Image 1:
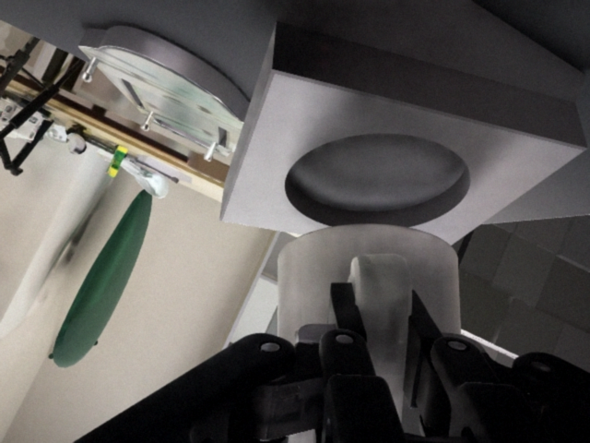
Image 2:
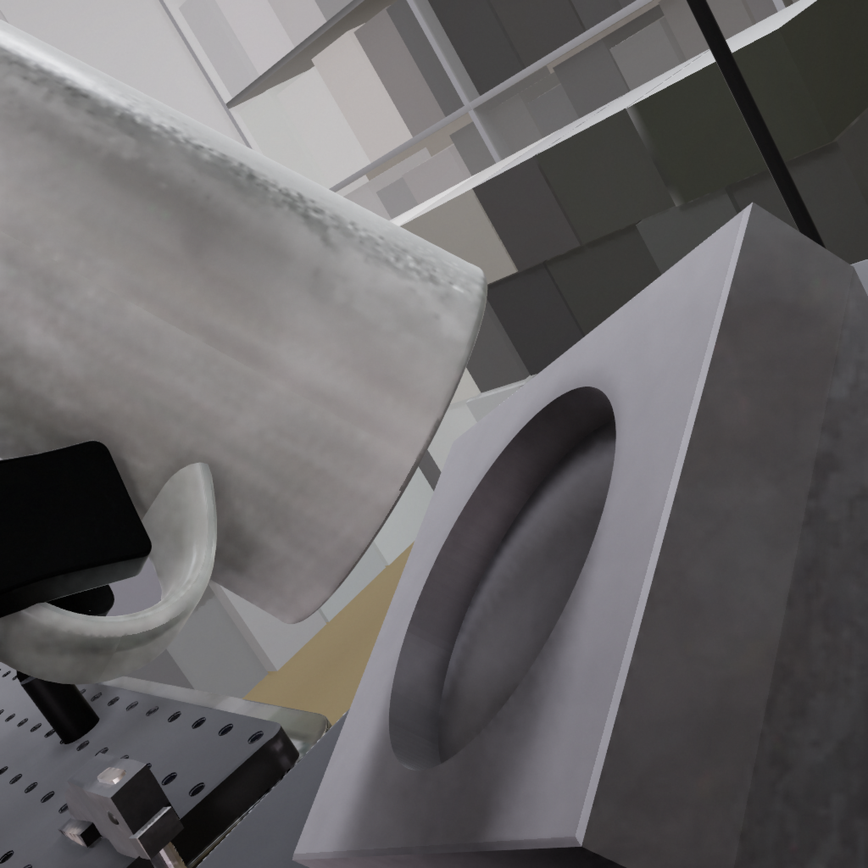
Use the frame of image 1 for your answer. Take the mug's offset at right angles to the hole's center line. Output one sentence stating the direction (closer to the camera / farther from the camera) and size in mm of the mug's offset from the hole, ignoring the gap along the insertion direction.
The mug is 13 mm farther from the camera.
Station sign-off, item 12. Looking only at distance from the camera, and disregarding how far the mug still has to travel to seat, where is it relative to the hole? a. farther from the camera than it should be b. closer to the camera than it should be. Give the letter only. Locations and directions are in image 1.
a
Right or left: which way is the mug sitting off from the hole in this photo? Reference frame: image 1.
left
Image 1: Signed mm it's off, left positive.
5 mm
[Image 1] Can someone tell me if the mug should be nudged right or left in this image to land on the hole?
It should be nudged right.
